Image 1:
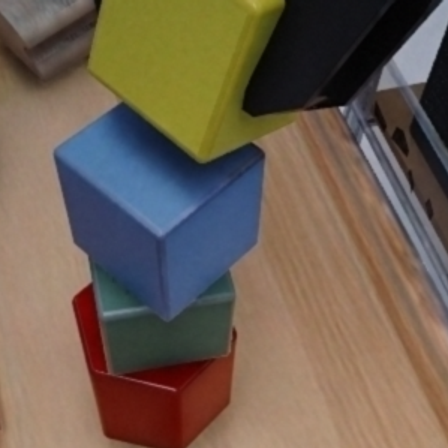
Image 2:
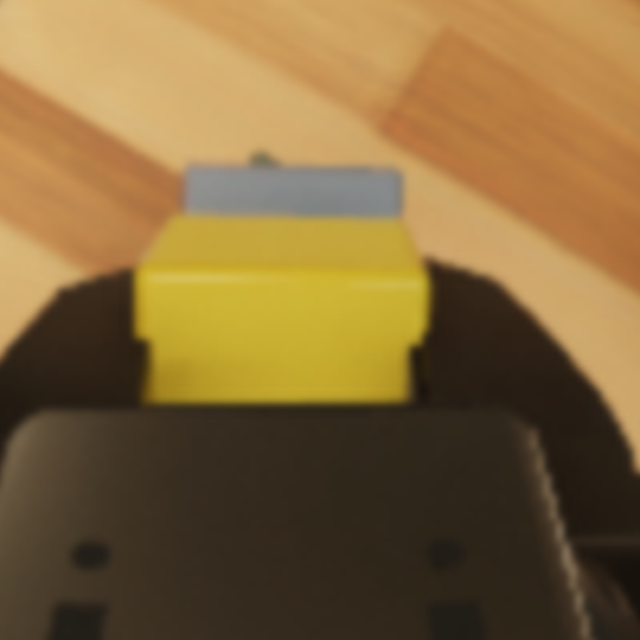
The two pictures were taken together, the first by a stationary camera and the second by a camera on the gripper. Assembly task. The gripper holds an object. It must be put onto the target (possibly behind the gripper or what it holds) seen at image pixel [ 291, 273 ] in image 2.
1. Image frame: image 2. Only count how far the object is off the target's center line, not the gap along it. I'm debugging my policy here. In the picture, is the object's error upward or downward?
Downward
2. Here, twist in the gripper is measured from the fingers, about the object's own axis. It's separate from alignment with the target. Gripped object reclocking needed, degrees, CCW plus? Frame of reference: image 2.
+2°
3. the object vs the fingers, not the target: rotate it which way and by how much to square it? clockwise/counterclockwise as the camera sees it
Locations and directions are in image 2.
counterclockwise, 2°
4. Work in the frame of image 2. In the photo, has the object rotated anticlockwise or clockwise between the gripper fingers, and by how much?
It has rotated 2° clockwise between the fingers.
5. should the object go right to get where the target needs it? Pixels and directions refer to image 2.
yes
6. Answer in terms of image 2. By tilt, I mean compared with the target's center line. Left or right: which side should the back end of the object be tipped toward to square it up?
Right
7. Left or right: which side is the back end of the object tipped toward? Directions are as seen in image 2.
Left
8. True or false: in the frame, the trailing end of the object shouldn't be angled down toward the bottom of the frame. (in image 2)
True
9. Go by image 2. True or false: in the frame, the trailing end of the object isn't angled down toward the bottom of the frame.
False
